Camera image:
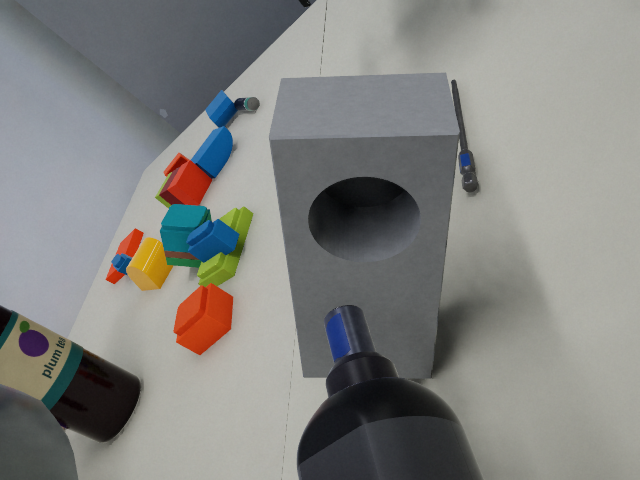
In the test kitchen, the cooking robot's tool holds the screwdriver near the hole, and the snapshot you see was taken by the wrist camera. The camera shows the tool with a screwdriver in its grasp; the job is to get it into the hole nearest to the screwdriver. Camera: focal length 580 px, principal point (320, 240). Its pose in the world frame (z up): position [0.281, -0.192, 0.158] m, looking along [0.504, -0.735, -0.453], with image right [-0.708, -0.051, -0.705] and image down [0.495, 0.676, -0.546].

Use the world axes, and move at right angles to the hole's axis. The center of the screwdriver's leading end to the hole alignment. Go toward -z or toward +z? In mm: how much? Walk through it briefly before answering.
Move to the right ≈ 5.2 mm, along [-0.73, 0.00, -0.68]
Move away from the viewer ≈ -1.1 mm, along [0.68, 0.00, -0.73]
z: 5.2 × -0.68 + -1.1 × -0.73 = -2.7 mm
So: 2.7 mm -z
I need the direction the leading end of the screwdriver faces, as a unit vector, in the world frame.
[0.13, -0.97, 0.22]
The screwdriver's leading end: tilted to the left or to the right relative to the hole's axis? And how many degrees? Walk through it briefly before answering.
Leading end at (343, 317)
30 mm back along its center line: (375, 430)
If it were straight, that would be at (340, 428)
The difference has a component of 35.5 px to the right
At about 4.75 px/mm, that's 35.5 / 4.75 = 7.5 mm
Its tail end leans asin(7.5 / 30) = 14° that way, so its leading end points to the left
So: 14° left
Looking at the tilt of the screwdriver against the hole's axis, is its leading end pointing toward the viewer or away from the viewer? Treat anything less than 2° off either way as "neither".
toward
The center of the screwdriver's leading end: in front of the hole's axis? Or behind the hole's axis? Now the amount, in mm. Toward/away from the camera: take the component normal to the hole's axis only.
1.1 mm behind
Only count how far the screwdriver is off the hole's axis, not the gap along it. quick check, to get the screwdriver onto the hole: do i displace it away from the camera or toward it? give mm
toward the camera, 1.1 mm
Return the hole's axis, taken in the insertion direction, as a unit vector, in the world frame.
[0.00, -1.00, 0.00]
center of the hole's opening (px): (364, 222)
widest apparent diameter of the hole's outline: 113 px
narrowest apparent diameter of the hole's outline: 85 px
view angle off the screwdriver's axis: 56°
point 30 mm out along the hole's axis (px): (364, 300)
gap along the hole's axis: 34.9 mm
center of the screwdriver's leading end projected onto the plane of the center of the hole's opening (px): (346, 224)
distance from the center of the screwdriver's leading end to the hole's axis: 5.3 mm
